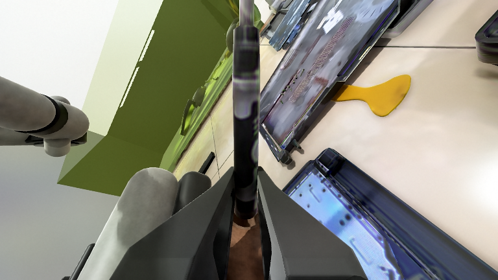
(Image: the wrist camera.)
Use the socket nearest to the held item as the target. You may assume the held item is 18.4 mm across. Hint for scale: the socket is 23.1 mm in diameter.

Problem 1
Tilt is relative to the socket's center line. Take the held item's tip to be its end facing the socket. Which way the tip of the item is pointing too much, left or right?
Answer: It points too much to the right.
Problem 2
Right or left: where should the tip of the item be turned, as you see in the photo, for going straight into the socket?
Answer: left
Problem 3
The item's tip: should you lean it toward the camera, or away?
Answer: toward
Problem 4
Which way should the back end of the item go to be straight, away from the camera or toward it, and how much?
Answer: Away from the camera, 9 degrees.
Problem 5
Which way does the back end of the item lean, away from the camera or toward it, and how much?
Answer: Toward the camera, 9 degrees.
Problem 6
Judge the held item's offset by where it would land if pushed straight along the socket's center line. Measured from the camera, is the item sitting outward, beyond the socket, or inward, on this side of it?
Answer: Inward
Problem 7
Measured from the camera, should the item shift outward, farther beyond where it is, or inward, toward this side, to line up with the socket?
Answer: Outward
